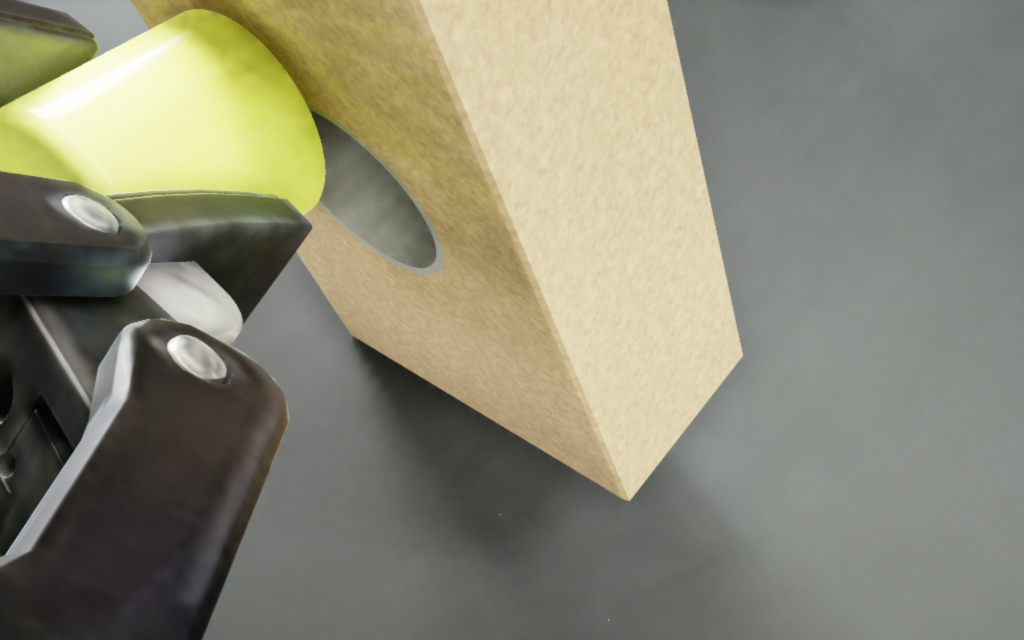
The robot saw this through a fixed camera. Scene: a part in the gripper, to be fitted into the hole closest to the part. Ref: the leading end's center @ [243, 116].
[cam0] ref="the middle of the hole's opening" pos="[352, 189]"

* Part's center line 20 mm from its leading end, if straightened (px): [135, 216]
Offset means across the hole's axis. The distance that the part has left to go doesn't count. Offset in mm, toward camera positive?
5.4 mm
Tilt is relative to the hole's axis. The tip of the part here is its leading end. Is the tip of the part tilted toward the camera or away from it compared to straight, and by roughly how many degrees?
Away from the camera, 14°
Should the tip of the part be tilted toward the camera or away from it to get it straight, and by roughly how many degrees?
Toward the camera, 14°
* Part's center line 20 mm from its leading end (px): [125, 188]
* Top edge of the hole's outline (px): [274, 107]
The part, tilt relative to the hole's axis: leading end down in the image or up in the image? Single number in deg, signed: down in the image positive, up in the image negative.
+9
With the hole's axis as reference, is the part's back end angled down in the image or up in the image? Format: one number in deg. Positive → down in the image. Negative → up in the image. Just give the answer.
-9
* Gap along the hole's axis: 5.8 mm
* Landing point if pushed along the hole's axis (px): [273, 89]
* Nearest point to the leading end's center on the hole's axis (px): [325, 216]
